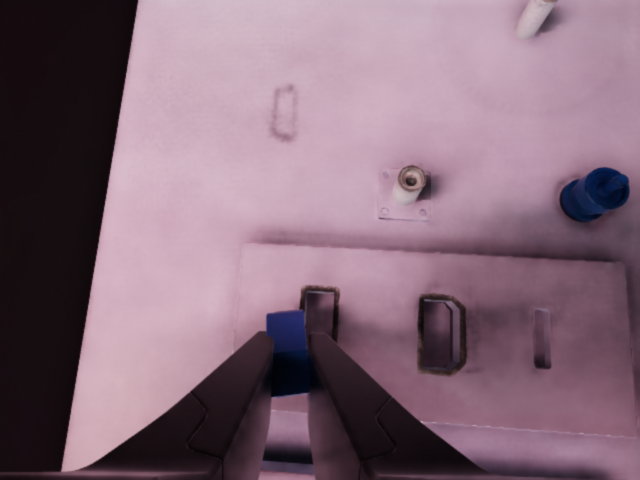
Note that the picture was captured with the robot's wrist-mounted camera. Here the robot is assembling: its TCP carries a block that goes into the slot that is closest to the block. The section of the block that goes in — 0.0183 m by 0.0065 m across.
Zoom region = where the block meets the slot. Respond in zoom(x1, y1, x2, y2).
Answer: zoom(190, 240, 400, 450)
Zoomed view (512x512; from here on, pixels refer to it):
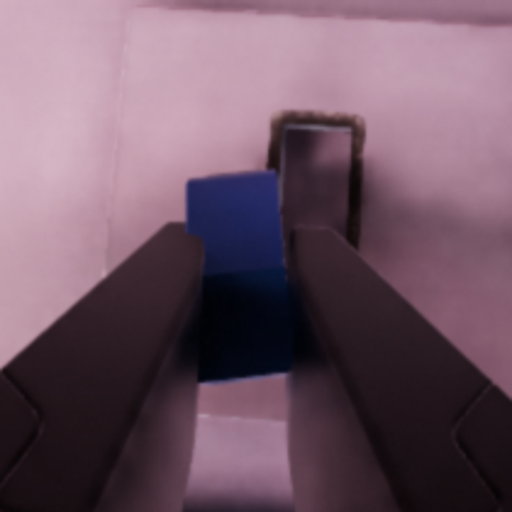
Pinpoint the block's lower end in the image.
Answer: (241, 251)
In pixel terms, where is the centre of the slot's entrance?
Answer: (312, 208)
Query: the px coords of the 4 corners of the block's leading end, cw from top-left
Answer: (205, 175), (262, 169), (277, 326), (221, 333)
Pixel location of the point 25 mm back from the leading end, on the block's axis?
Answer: (240, 319)
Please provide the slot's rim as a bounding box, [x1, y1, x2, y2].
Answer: [270, 122, 353, 298]
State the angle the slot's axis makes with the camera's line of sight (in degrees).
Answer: 2°
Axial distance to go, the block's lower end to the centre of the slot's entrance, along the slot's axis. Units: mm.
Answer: Can't tell exactly from nearly end-on: about 3 to 17 mm. A side view would settle it.
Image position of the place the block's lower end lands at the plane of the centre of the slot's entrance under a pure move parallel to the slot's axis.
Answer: (248, 249)
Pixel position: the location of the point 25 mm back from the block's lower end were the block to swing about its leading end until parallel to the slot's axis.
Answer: (213, 258)
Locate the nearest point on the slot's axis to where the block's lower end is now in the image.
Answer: (309, 208)
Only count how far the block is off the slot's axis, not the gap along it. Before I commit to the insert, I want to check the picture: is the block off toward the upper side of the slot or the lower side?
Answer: It's off toward the lower side in the picture.
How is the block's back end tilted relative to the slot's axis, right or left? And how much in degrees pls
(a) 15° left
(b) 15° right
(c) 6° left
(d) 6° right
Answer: d
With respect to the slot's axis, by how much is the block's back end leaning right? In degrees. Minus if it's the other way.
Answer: 6
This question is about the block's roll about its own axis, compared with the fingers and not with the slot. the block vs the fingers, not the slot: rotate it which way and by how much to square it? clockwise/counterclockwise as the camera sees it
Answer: clockwise, 8°
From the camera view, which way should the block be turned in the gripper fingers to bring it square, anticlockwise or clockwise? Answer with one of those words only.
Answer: clockwise
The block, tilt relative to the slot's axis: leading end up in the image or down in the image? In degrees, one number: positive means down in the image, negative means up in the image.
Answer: -13
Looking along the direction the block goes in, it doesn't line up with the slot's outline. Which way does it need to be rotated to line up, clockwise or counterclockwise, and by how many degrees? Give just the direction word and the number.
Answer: clockwise 9
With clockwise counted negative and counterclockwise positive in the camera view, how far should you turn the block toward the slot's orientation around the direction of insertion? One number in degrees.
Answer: -9°
